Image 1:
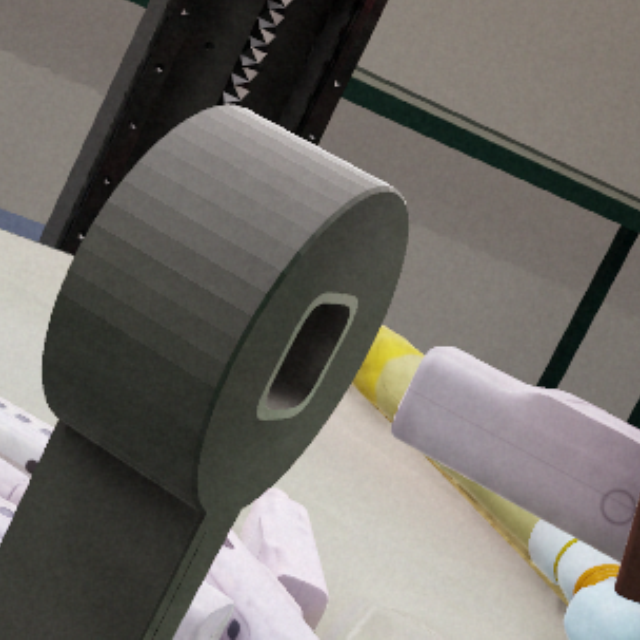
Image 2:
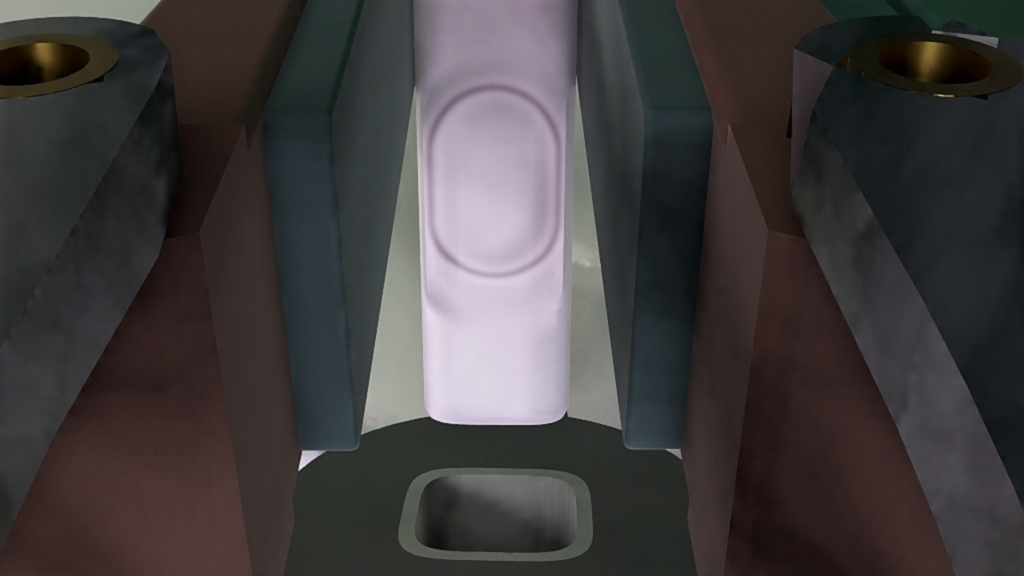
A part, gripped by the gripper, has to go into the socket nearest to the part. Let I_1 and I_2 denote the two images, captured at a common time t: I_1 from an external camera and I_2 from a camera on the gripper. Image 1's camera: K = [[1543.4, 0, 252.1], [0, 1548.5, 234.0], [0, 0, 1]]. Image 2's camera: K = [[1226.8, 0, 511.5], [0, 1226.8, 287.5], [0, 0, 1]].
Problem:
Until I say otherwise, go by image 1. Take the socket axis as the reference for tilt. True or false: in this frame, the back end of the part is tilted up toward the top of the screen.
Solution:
True
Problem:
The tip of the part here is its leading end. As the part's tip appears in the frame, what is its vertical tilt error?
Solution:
Tip tilted down
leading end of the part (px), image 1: (418, 387)
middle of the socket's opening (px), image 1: (309, 356)
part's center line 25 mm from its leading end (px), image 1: (596, 483)
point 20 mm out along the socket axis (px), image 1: (438, 433)
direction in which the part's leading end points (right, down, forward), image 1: [-0.82, -0.43, 0.37]
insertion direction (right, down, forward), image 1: [-0.81, -0.46, 0.37]
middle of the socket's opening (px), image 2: (497, 511)
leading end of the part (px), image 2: (497, 399)
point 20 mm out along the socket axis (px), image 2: (496, 338)
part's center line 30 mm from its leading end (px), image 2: (496, 102)
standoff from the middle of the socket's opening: 15.0 mm
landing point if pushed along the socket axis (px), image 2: (497, 530)
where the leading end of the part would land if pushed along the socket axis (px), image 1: (321, 330)
